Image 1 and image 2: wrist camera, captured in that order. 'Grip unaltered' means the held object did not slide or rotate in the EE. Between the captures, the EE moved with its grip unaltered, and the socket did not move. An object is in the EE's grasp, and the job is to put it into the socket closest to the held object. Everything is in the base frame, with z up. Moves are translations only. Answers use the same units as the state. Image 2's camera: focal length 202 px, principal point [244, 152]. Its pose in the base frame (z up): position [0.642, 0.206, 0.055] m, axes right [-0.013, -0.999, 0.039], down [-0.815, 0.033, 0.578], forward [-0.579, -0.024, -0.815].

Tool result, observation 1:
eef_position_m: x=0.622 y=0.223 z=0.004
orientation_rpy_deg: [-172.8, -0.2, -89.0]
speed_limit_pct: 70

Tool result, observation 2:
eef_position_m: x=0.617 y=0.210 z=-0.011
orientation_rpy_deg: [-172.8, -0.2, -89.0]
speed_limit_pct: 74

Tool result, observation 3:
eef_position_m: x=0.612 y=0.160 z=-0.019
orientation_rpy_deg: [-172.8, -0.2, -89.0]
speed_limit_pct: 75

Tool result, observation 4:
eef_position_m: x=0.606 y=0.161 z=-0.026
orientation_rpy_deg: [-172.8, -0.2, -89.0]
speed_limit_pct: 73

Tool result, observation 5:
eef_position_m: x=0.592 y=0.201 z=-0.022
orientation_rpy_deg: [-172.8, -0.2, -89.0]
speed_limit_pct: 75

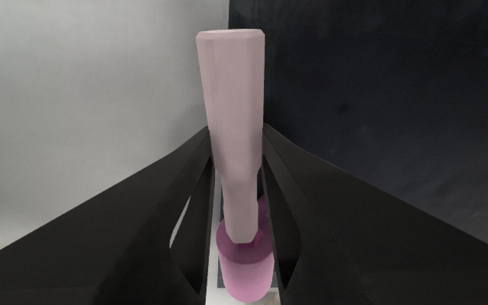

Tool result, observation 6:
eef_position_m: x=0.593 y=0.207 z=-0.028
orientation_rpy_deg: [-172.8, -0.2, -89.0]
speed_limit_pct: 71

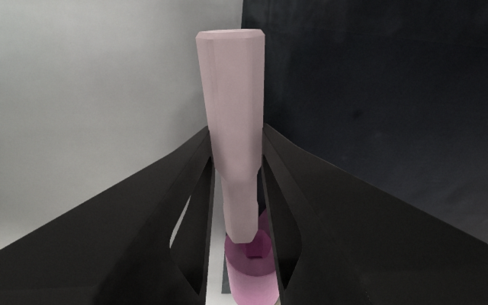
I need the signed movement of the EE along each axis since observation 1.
x=-0.029 y=-0.016 z=-0.032

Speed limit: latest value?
71%

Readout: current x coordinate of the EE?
0.593 m
